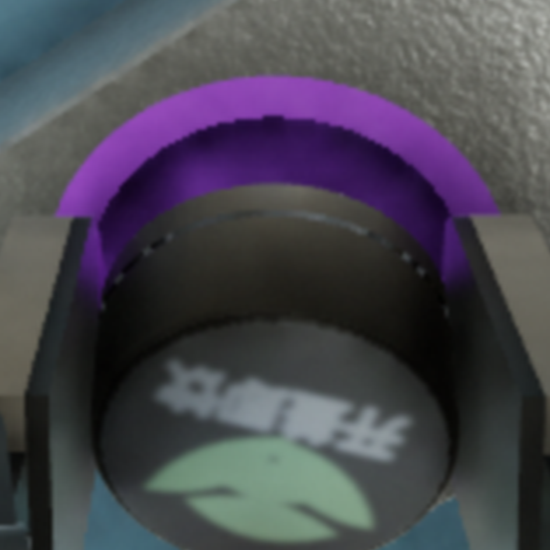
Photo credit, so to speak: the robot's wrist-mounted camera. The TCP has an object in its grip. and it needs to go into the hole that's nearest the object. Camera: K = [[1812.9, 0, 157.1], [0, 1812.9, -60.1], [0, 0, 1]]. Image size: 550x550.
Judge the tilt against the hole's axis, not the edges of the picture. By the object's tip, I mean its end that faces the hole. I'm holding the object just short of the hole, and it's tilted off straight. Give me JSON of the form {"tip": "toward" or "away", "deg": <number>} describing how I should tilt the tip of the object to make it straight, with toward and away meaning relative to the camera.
{"tip": "away", "deg": 10}
